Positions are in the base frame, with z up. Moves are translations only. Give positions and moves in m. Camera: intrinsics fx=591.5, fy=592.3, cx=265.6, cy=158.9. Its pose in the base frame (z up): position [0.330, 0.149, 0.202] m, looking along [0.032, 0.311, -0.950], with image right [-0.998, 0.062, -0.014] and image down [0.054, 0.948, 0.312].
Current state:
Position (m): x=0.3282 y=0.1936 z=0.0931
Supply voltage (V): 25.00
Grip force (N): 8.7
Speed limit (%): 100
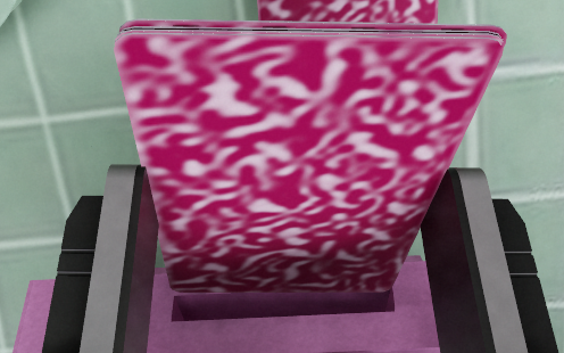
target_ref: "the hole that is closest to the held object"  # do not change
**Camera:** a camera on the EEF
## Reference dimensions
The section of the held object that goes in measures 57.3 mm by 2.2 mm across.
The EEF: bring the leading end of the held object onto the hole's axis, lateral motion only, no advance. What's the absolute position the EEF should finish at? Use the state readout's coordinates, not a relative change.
x=0.3284 y=0.1924 z=0.0913
